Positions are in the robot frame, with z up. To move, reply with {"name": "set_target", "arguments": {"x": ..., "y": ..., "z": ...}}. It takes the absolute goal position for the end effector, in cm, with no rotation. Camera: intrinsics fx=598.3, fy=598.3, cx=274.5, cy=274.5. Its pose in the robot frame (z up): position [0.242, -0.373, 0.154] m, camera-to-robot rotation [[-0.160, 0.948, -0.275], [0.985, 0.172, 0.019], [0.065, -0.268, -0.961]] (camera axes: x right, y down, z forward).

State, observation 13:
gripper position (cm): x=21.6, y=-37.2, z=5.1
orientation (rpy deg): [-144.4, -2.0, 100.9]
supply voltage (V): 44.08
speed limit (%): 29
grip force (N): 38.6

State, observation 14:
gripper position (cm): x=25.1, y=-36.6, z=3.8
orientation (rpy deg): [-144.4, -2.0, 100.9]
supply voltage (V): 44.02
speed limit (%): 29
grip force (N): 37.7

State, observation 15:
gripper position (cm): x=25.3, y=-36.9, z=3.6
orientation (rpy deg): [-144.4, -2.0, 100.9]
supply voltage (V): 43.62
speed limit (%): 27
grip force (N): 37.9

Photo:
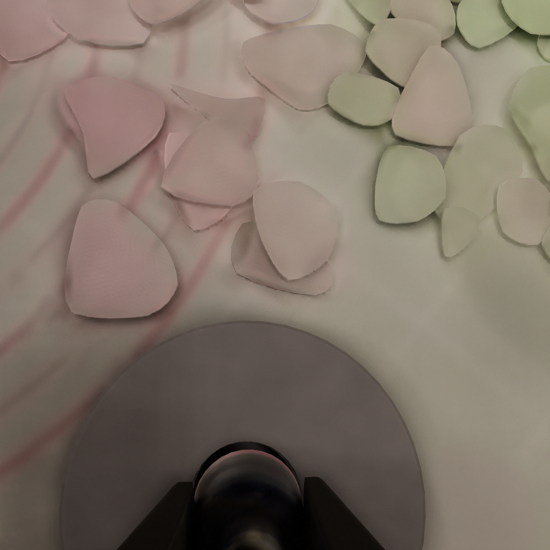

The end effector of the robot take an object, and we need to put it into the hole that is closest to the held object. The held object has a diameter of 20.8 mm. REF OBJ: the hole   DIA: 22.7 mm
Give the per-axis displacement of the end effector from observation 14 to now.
x=0.2, y=-0.3, z=-0.2
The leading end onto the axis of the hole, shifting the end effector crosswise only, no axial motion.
{"name": "set_target", "arguments": {"x": 25.3, "y": -36.9, "z": 3.6}}
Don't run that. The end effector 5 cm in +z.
{"name": "set_target", "arguments": {"x": 25.3, "y": -36.9, "z": 8.6}}
